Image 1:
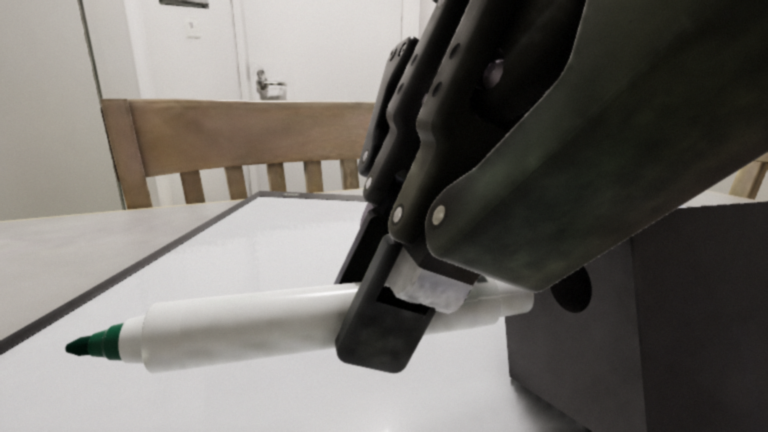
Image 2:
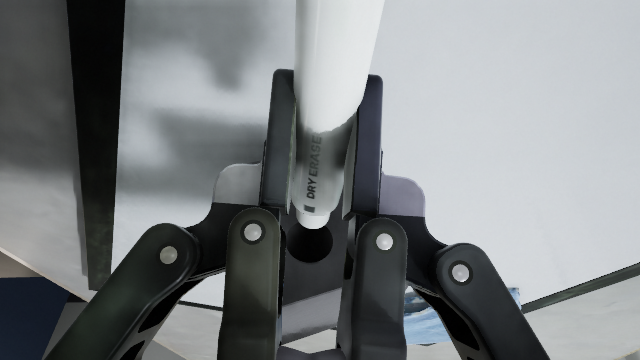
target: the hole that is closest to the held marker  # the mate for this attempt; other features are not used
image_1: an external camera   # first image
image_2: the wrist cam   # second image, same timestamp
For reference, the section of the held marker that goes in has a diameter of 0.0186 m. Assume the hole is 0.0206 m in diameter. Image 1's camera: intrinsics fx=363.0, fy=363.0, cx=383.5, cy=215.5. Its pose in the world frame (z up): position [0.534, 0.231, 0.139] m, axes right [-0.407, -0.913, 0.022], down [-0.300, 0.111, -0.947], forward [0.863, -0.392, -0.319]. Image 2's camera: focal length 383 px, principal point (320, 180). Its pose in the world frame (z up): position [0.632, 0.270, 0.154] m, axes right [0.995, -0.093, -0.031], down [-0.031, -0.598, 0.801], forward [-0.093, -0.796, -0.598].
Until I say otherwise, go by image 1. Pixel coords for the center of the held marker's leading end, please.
(523, 293)
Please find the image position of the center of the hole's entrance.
(568, 283)
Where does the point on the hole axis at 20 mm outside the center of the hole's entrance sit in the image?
(519, 289)
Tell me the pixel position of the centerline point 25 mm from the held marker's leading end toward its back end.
(457, 301)
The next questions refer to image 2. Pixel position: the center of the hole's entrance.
(309, 240)
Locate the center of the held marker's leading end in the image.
(312, 215)
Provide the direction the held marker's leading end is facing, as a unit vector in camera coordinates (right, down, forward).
[-0.08, 0.59, 0.80]
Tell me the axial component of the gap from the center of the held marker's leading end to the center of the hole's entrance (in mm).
17.8
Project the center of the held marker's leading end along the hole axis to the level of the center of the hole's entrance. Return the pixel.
(310, 236)
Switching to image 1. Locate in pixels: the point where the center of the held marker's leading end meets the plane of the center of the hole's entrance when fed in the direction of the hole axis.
(566, 287)
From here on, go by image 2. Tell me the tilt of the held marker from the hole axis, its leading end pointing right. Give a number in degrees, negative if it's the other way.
-1
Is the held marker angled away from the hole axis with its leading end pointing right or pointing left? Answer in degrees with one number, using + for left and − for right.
1
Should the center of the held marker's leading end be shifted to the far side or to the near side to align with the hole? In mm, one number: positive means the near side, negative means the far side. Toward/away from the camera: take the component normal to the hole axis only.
1.9
